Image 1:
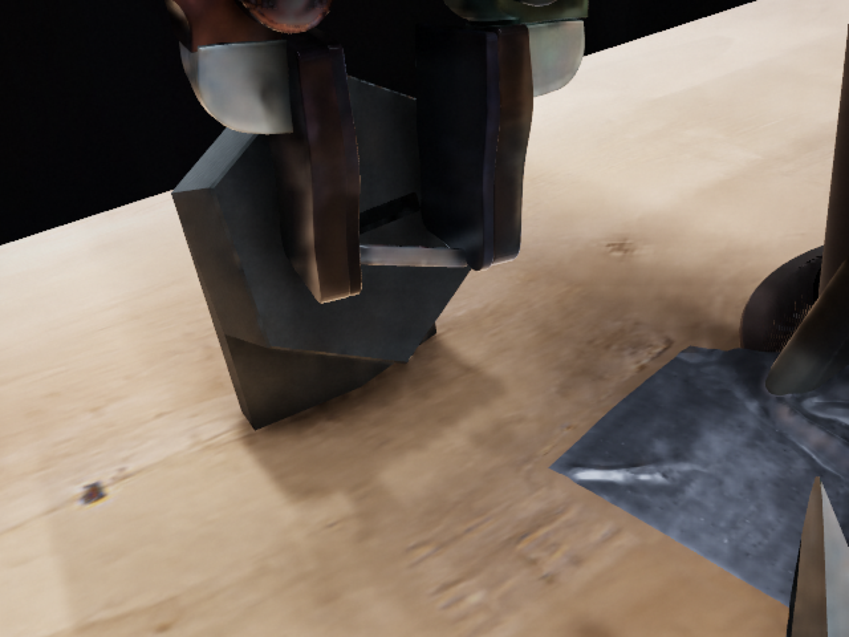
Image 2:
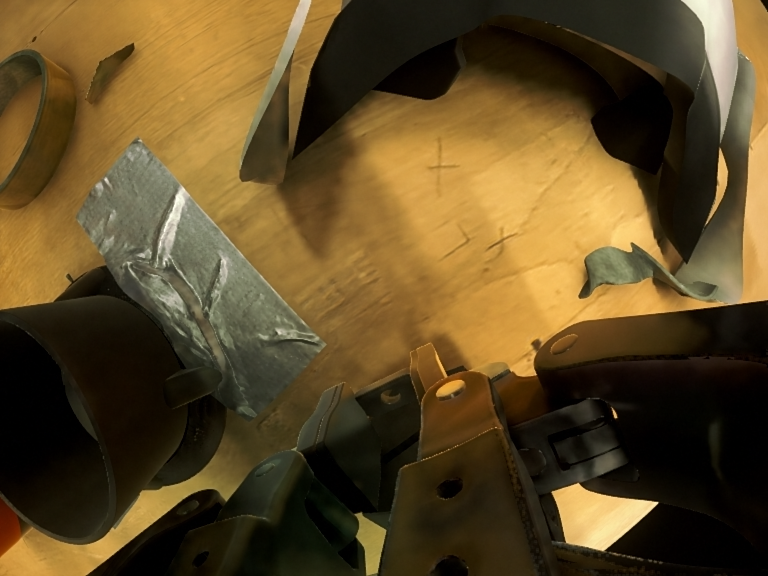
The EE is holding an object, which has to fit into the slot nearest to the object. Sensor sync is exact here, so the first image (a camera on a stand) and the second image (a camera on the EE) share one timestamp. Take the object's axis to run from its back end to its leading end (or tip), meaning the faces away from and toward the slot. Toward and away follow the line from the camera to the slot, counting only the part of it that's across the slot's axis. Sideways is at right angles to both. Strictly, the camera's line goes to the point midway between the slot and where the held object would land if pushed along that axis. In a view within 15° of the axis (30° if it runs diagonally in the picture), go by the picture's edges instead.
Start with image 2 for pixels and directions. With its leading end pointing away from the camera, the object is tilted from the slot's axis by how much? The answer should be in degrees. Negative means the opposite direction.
-1

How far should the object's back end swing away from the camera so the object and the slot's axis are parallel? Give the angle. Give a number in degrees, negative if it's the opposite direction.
-1

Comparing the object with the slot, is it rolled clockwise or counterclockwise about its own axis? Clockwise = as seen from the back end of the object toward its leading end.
Clockwise

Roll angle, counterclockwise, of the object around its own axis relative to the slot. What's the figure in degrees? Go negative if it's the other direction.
-22

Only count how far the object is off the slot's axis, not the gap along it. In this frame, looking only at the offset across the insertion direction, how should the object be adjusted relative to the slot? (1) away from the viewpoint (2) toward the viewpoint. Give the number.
2

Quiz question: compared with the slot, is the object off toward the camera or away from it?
Away from it

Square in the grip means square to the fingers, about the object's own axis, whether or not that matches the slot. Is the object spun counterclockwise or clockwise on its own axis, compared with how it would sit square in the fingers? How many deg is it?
13 degrees clockwise
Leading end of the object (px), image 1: (385, 253)
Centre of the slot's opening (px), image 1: (363, 222)
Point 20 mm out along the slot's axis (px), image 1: (426, 220)
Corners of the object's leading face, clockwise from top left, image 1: (327, 242), (439, 247), (438, 264), (326, 260)
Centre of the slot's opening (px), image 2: (416, 437)
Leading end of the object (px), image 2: (401, 403)
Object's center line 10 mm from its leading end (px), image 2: (380, 382)
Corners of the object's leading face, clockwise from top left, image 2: (372, 412), (433, 385), (433, 393), (371, 420)
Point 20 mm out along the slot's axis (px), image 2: (375, 397)
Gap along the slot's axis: 9.8 mm
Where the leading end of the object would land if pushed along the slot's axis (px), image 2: (419, 422)
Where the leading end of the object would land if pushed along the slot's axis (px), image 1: (357, 252)

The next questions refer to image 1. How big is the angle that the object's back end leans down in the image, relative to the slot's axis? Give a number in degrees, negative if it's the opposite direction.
1
